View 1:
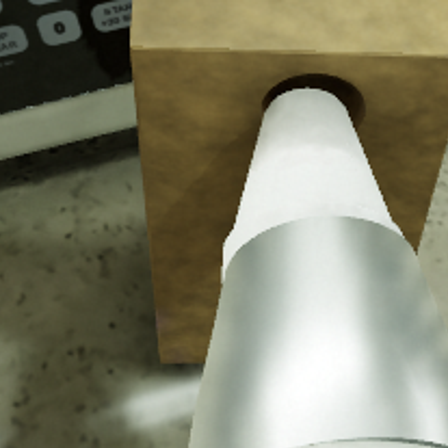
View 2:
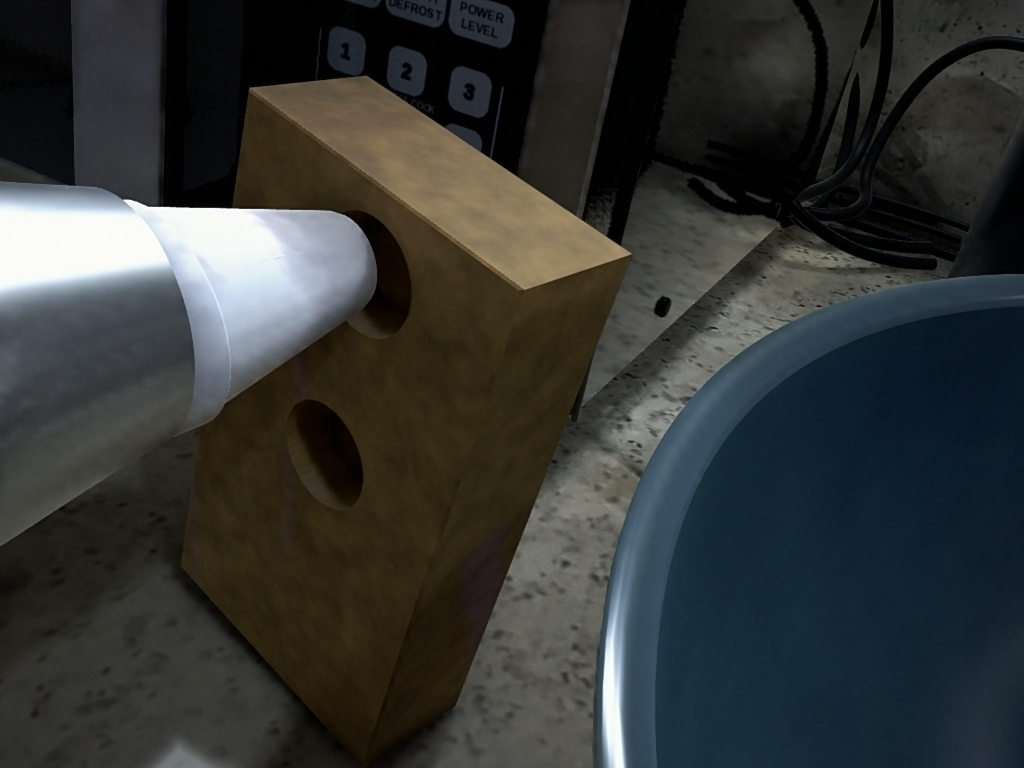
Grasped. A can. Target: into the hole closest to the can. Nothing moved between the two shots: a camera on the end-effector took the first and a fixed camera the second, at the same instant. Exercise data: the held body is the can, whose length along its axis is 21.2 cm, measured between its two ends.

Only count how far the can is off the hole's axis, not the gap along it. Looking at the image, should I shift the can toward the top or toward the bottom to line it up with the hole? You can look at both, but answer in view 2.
Shift it toward the bottom of the image.
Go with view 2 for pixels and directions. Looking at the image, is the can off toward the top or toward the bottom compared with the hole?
It's off toward the top of the image.
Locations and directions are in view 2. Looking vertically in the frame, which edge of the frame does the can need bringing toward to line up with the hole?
The bottom edge
